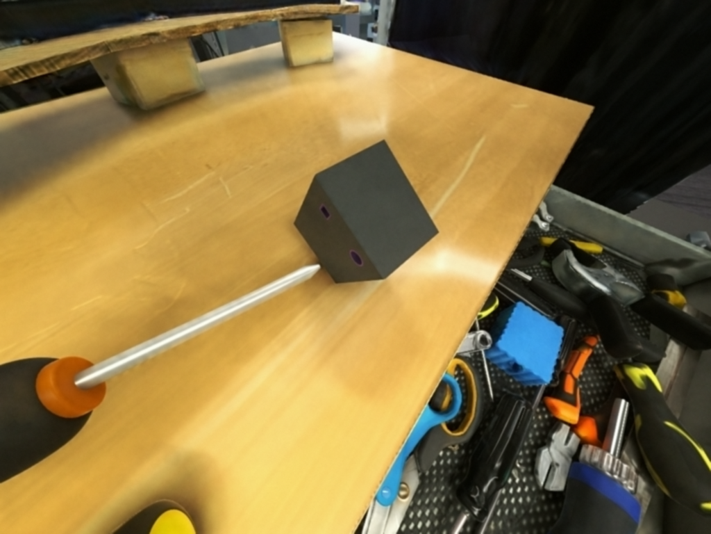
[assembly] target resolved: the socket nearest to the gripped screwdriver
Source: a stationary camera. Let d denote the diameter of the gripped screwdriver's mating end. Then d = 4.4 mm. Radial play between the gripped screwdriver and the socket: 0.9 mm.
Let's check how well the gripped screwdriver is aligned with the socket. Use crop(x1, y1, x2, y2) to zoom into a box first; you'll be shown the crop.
crop(210, 180, 380, 350)
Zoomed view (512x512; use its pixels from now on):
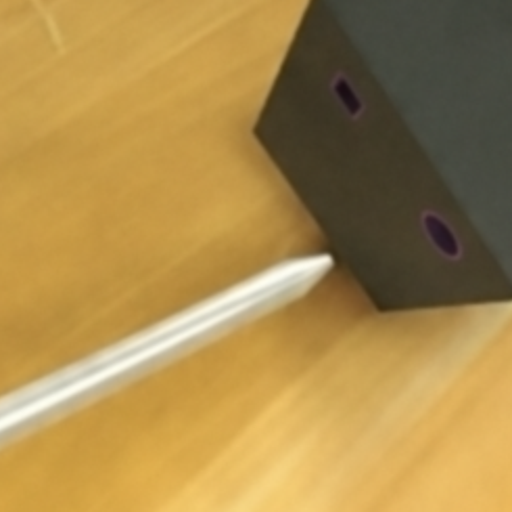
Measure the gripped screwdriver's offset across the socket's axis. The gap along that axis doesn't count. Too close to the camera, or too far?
Too close.
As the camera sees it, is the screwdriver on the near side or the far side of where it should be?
the near side
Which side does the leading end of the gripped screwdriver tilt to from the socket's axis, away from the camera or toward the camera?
Away
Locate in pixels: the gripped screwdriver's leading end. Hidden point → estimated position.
(330, 260)
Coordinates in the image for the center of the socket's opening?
(441, 235)
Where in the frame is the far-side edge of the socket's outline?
(433, 240)
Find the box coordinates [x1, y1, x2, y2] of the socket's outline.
[424, 214, 457, 255]
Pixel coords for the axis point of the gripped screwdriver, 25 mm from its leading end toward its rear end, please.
(109, 369)
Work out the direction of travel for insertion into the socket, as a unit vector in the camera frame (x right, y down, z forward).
[0.73, -0.57, 0.37]
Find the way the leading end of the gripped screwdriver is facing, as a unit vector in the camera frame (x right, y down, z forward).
[0.80, -0.43, 0.41]
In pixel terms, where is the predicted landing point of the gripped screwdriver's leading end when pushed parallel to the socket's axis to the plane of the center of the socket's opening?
(421, 194)
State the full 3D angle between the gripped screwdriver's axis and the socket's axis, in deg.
9°
